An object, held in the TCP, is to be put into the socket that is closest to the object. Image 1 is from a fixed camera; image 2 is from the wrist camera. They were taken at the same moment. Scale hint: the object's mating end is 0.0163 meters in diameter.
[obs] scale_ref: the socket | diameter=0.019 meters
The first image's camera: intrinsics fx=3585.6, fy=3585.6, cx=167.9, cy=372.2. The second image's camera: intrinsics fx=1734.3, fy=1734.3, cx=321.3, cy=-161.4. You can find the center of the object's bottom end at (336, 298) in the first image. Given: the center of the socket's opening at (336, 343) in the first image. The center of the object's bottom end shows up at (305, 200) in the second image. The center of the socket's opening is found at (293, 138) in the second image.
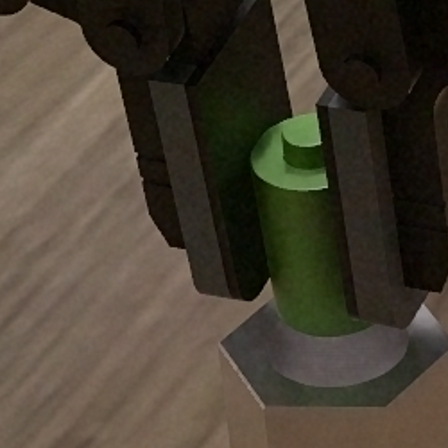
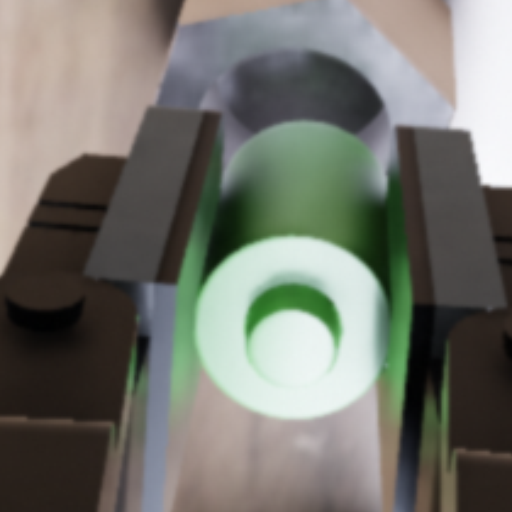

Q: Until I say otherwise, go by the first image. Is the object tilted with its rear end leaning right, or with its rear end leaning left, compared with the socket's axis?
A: left
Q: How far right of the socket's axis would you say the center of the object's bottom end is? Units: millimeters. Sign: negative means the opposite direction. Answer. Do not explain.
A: 0.4
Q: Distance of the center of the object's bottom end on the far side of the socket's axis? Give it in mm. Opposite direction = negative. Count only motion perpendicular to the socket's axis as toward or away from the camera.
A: 4.6
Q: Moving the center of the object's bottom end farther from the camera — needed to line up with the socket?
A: no
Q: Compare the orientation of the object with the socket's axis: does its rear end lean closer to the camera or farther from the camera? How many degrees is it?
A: 3 degrees closer
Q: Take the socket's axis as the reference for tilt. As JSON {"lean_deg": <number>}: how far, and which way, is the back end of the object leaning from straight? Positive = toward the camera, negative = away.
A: {"lean_deg": 3}
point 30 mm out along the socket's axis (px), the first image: (318, 153)
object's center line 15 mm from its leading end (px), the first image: (322, 209)
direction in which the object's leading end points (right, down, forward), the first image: [0.15, 0.75, 0.64]
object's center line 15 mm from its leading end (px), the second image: (298, 273)
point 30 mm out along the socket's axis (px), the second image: (268, 310)
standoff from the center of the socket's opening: 3.9 mm
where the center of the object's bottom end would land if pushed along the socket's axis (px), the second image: (307, 180)
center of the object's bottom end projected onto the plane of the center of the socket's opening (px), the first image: (338, 322)
